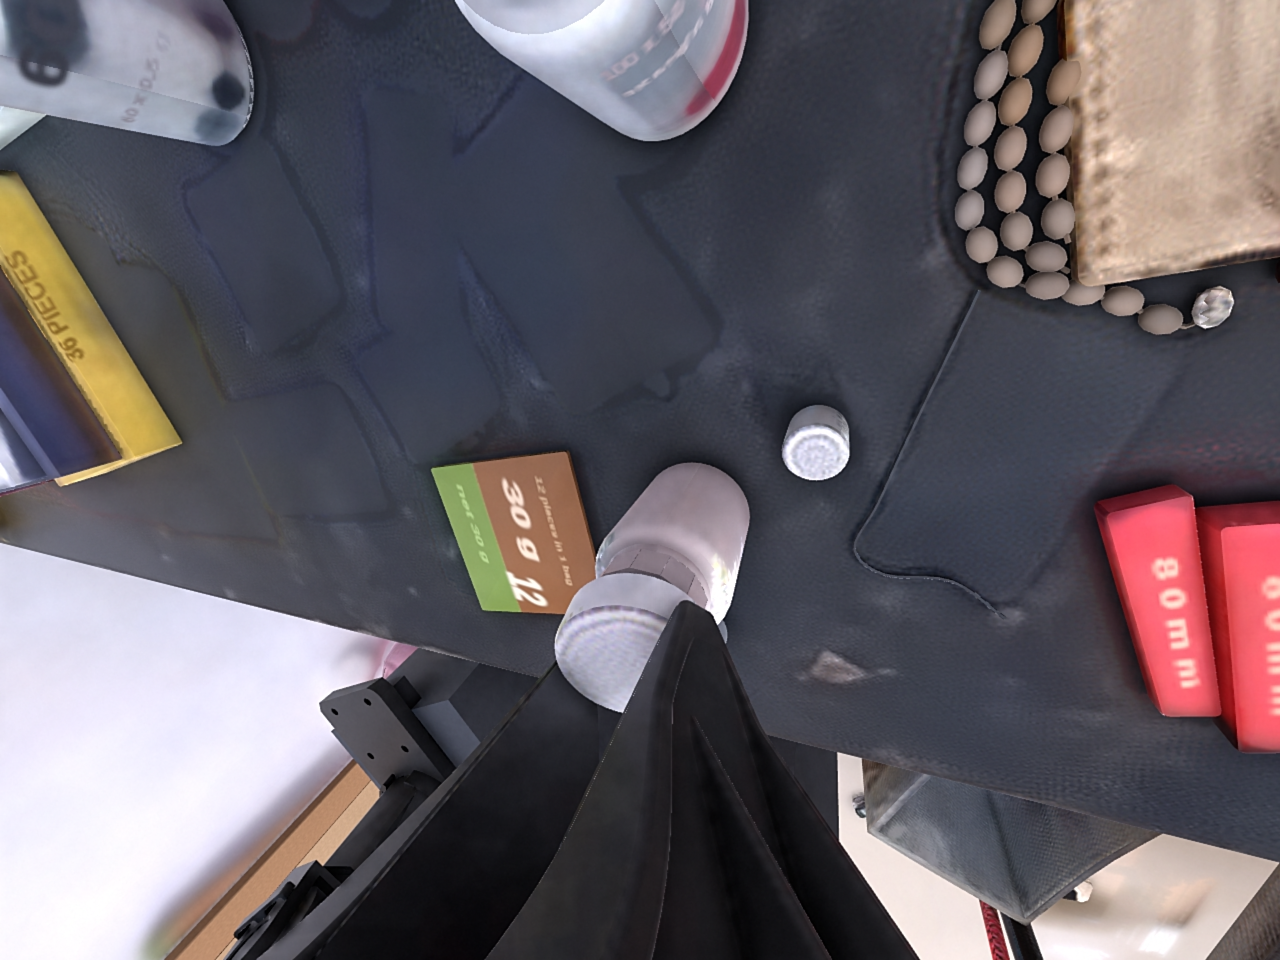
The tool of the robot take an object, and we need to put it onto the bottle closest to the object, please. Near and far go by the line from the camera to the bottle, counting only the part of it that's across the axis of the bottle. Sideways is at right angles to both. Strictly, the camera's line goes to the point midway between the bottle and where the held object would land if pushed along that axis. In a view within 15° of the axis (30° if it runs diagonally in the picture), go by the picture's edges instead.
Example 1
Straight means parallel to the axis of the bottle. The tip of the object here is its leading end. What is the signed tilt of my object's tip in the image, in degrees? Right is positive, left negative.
-9.3°
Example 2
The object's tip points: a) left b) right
a
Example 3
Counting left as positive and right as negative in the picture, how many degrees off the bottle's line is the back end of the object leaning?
-9.3°
